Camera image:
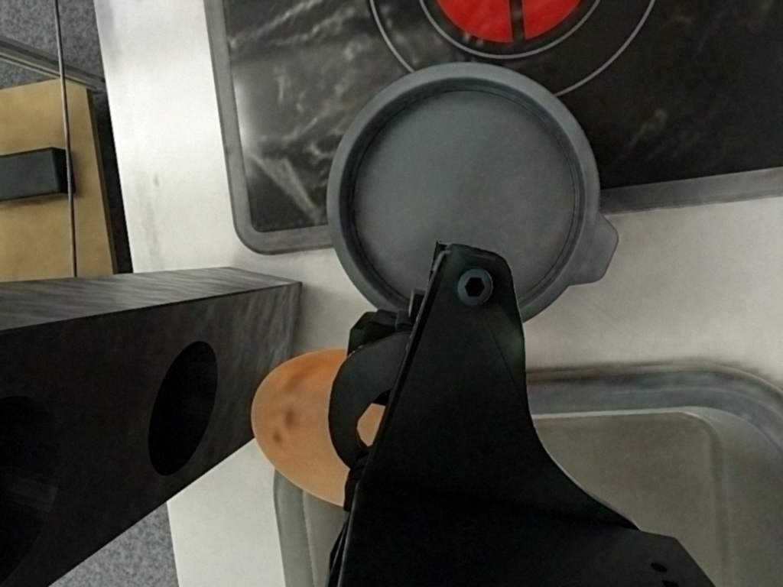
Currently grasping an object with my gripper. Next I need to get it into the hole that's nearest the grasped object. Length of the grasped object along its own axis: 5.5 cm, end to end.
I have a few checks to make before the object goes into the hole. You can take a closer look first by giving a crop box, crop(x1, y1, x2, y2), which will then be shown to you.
crop(60, 210, 370, 520)
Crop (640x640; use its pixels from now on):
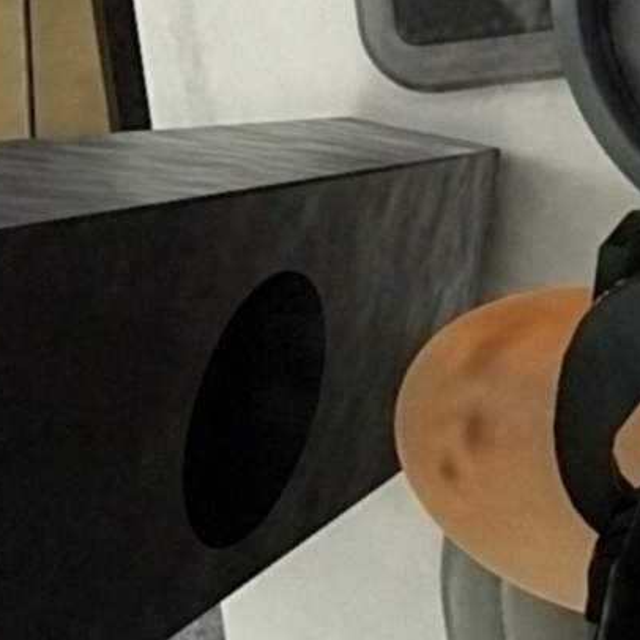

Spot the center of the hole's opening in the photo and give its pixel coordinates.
[260, 408]

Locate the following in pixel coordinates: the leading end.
[402, 393]

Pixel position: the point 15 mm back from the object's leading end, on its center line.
[524, 425]

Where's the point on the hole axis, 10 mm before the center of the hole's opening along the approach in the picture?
[337, 427]

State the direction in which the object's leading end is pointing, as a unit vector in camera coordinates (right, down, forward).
[-0.97, -0.24, 0.08]

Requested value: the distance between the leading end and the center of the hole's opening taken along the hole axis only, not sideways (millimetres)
17

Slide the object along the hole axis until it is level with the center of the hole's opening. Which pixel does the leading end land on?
[274, 361]

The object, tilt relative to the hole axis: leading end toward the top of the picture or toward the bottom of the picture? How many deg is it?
1° up

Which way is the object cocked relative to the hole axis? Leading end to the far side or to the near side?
near side

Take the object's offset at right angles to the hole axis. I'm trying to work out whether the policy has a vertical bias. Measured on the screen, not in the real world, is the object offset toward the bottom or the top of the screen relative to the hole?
Top

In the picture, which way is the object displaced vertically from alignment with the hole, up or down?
Up
